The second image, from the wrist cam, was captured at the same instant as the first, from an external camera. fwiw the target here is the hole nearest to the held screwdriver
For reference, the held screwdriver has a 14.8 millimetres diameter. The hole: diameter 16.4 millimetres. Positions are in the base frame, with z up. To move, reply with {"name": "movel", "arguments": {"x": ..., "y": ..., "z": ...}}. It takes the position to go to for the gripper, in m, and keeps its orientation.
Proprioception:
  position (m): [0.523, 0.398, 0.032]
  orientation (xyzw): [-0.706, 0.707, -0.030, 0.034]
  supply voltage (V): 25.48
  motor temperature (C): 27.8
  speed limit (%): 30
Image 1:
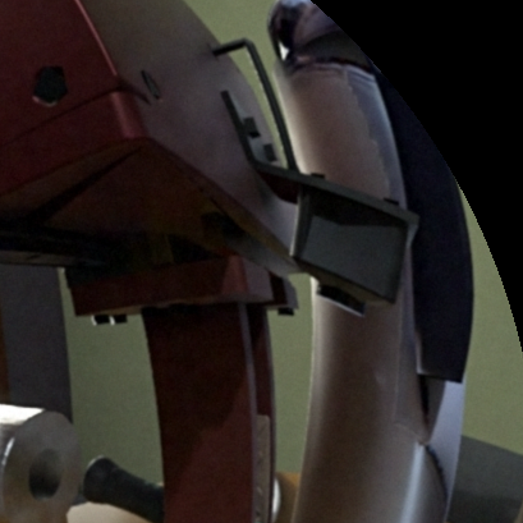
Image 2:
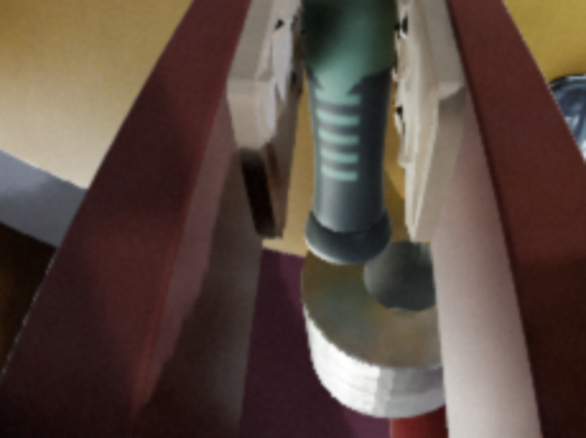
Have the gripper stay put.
{"name": "movel", "arguments": {"x": 0.523, "y": 0.398, "z": 0.032}}

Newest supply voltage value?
25.48 V
